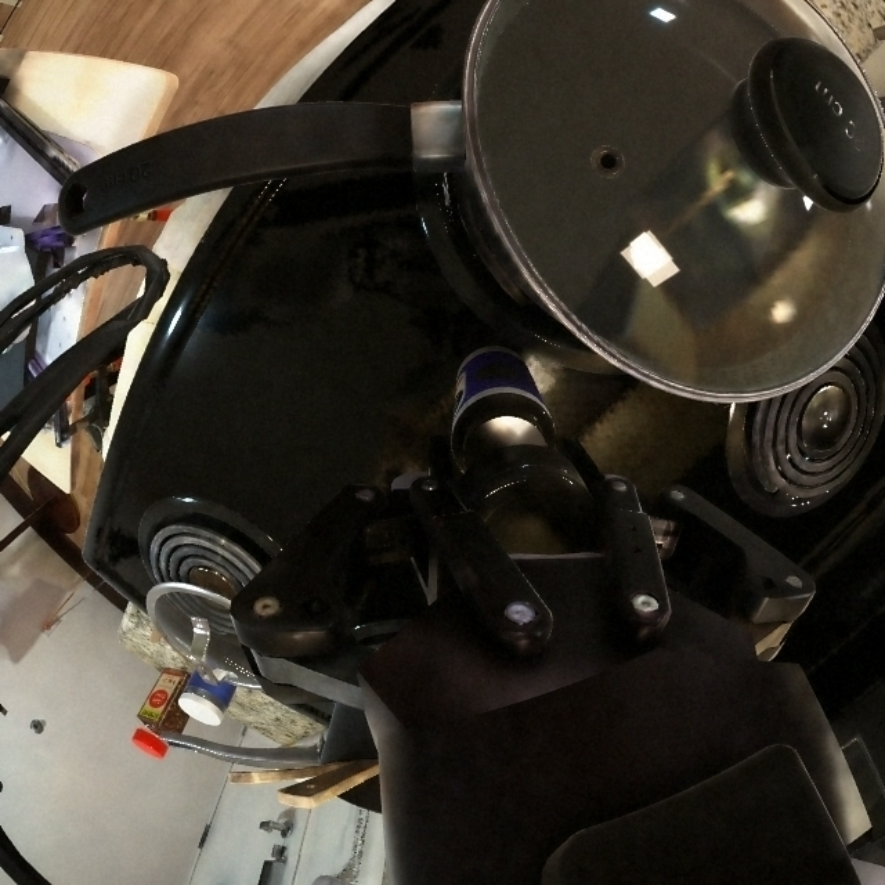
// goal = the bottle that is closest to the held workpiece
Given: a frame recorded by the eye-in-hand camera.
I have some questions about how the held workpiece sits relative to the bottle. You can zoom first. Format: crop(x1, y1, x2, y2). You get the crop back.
crop(400, 380, 610, 590)
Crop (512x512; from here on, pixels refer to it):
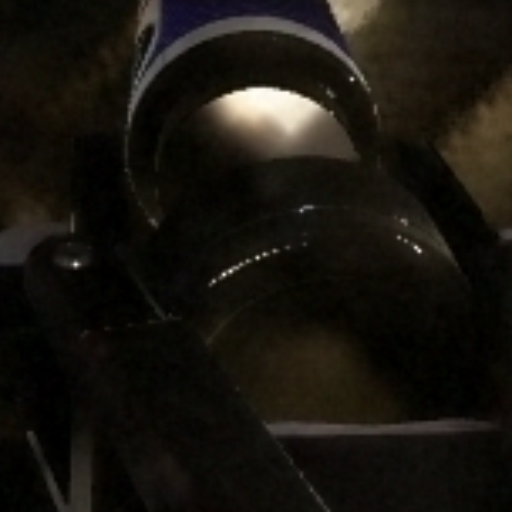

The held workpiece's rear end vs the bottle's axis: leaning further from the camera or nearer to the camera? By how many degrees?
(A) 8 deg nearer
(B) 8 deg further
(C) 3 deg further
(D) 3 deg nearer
C

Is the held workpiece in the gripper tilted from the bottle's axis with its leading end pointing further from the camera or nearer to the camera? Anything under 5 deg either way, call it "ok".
ok

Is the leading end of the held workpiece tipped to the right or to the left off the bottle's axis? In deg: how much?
5 deg left

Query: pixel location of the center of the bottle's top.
[259, 184]

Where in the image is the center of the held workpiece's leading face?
[288, 298]

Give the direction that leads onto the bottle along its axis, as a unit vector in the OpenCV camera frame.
[0.06, -0.42, 0.90]

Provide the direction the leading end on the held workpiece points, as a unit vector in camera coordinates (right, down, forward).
[-0.04, -0.45, 0.89]

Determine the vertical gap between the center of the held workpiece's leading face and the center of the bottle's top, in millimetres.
34.0

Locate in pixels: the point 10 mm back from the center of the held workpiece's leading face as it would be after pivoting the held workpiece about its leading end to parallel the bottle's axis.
[294, 341]

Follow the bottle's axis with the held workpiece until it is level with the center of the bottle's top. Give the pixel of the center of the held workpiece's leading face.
[269, 184]

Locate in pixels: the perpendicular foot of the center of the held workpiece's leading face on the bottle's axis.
[276, 298]
